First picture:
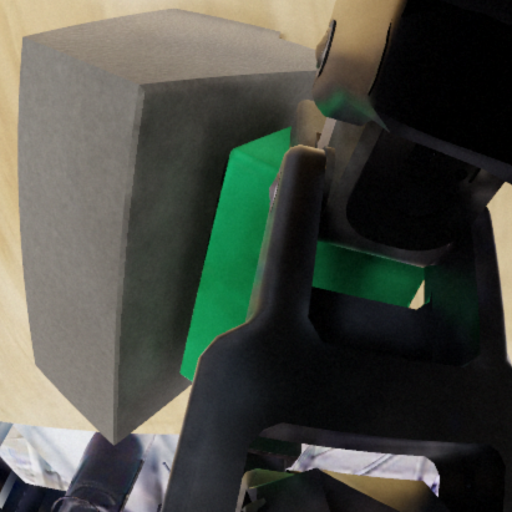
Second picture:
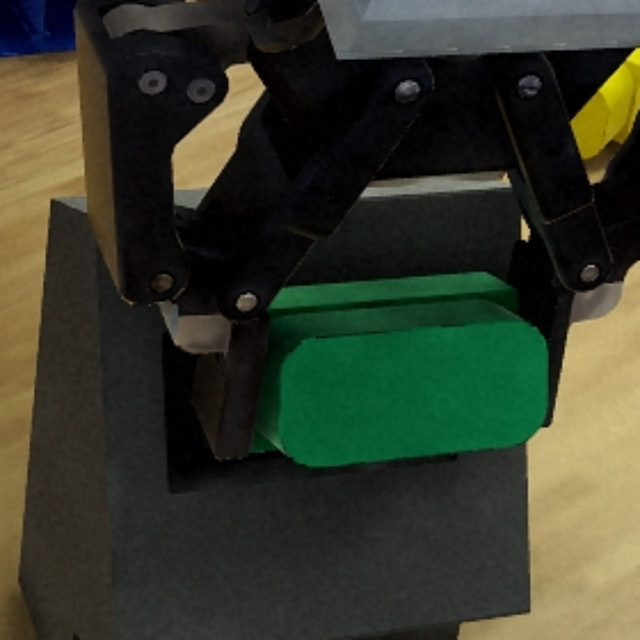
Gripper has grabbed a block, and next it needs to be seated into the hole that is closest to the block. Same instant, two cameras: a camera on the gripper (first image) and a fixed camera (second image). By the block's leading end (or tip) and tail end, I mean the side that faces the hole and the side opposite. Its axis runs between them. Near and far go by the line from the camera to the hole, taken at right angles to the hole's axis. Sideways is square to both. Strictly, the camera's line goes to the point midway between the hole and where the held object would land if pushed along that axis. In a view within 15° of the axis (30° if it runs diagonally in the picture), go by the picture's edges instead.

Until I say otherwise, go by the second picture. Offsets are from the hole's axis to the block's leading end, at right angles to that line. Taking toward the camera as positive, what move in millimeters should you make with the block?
2.3 mm
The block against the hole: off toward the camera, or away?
away
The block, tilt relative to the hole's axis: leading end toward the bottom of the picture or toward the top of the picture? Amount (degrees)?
4° up
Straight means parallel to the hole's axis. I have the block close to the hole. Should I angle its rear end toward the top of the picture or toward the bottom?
Top
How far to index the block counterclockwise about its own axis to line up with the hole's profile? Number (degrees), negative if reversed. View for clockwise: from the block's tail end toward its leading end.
0
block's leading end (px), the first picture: [236, 255]
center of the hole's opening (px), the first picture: [241, 259]
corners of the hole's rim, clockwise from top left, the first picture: [225, 158], [306, 132], [250, 317], [181, 373]
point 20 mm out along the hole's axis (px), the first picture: [303, 296]
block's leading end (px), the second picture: [355, 350]
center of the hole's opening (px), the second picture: [313, 398]
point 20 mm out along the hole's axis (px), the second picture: [344, 413]
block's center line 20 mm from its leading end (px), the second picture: [385, 371]
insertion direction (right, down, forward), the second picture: [-0.46, -0.14, 0.88]
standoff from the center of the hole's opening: 4.1 mm
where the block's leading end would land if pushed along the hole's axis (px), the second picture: [349, 347]
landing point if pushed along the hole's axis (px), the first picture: [223, 247]
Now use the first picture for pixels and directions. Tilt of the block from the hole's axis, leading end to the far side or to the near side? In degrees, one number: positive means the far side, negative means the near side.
-4
